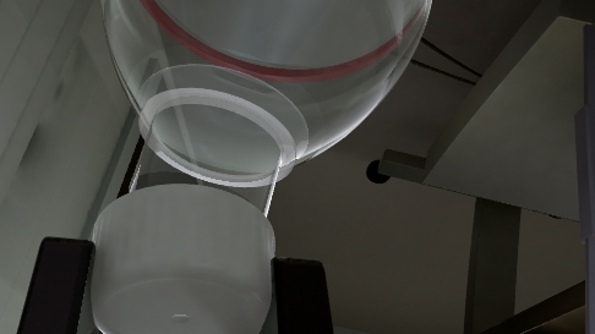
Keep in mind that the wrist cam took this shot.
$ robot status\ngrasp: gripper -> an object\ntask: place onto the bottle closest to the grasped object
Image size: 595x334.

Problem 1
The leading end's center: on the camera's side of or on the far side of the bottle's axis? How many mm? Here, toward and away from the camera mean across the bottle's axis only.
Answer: 7.0 mm to the camera's side
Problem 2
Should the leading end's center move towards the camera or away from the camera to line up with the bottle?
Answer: Away
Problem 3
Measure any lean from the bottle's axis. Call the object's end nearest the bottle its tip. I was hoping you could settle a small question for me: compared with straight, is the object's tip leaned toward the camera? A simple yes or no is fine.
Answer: No
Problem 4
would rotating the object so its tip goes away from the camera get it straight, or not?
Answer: no
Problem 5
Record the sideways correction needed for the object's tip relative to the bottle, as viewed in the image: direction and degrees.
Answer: Right, 11.7°
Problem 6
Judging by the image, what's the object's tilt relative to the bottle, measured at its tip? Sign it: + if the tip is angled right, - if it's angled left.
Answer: -11.7°
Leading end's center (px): (184, 243)
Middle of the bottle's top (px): (215, 147)
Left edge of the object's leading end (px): (93, 231)
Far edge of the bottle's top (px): (204, 182)
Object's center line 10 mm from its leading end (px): (181, 300)
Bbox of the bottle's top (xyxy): [137, 94, 295, 189]
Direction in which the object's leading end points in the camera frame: [0.02, -0.81, 0.58]
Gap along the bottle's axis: 22.0 mm
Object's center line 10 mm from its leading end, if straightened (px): (165, 304)
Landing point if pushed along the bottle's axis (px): (221, 126)
